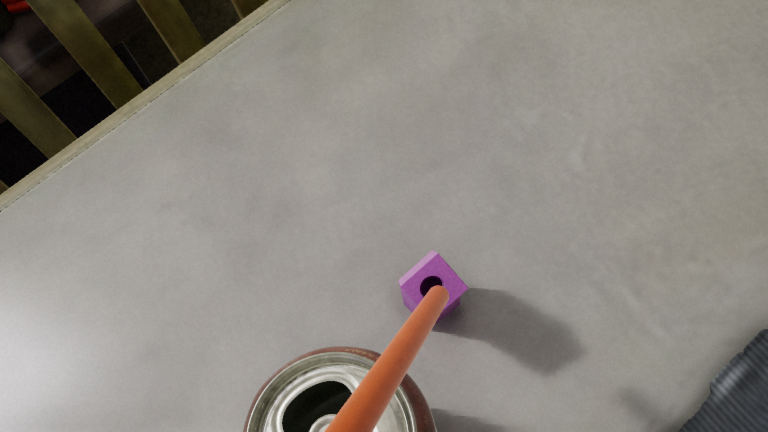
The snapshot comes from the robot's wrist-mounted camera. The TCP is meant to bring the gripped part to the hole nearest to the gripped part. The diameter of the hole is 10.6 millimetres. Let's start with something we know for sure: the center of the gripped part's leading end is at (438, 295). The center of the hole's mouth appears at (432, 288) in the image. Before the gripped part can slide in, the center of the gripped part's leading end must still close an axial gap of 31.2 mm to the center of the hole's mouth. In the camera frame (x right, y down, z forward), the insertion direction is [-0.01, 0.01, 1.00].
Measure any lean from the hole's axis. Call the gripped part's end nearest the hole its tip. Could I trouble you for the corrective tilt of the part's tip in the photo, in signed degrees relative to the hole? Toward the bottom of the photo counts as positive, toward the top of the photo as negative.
+6.6°
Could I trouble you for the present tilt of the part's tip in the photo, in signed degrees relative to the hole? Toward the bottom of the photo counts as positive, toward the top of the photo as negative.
-6.6°
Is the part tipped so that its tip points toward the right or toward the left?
Its tip points toward the right.
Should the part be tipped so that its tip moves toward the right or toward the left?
Its tip should move toward the left.
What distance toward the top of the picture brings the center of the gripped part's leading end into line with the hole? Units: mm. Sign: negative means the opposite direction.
-0.3
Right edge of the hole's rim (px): (445, 288)
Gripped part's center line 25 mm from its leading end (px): (428, 311)
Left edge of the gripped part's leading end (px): (427, 295)
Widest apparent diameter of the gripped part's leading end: 22 px
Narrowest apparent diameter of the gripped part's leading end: 21 px
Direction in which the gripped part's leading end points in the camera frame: [0.22, -0.11, 0.97]
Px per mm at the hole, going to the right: 2.4
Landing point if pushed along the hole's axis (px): (432, 288)
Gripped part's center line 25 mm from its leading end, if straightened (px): (444, 303)
